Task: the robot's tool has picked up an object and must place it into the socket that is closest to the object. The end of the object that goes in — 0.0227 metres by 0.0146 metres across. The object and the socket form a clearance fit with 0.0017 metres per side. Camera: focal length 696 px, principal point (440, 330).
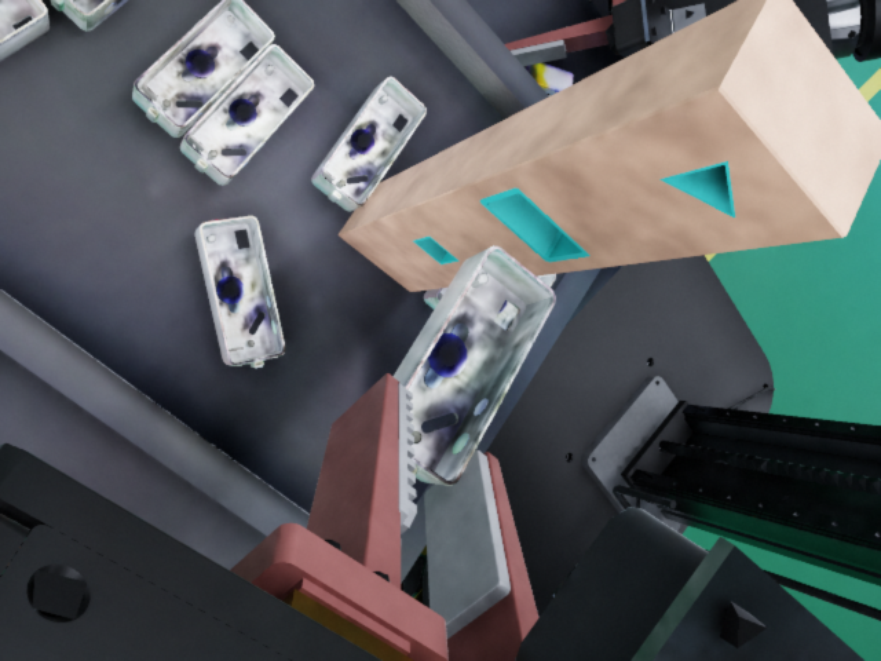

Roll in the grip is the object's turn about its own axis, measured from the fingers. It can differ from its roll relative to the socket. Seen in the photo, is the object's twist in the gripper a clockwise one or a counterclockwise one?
It's a counterclockwise twist.
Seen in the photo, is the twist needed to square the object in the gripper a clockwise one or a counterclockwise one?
It's a clockwise twist.
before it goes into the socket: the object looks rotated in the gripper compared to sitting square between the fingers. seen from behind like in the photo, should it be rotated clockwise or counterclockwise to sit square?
clockwise
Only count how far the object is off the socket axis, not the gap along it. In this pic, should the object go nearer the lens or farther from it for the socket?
Farther
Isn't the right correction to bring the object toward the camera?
No
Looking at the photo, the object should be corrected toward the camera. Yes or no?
No
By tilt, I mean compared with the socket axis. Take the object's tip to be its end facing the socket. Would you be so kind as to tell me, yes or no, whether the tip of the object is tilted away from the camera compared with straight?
Yes
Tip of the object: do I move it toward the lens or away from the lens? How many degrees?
Toward the lens, 5°
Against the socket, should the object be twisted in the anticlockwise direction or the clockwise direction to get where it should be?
clockwise
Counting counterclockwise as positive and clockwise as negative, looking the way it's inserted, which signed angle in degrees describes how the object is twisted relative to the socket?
7°
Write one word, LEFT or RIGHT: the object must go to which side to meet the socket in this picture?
LEFT
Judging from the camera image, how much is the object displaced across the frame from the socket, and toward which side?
1.8 mm toward the right
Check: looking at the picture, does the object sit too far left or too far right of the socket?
Too far right
